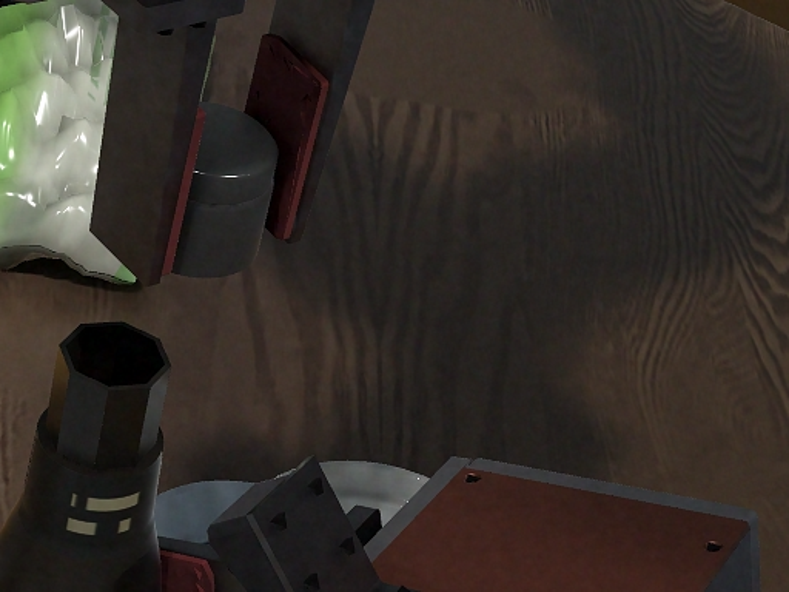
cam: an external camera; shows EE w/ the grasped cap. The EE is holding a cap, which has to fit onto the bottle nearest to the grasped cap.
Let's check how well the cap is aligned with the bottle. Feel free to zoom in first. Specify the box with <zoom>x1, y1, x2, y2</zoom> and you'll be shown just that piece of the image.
<zoom>0, 130, 390, 520</zoom>
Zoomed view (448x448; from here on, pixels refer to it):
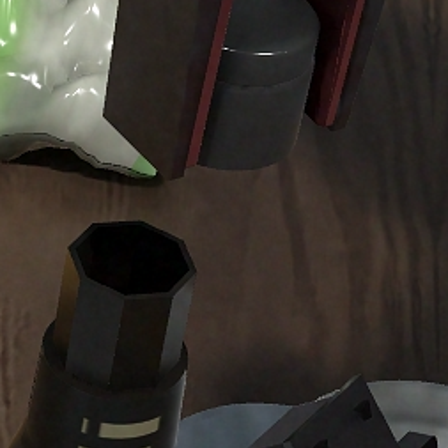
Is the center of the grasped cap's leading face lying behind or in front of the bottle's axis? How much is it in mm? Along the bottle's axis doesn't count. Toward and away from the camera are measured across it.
Behind, 8.9 mm
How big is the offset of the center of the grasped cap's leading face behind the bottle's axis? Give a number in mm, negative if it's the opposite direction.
8.9
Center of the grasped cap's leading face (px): (218, 122)
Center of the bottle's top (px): (132, 259)
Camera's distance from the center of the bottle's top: 53.5 cm
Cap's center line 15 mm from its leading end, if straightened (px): (231, 59)
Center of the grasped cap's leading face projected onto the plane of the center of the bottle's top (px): (194, 242)
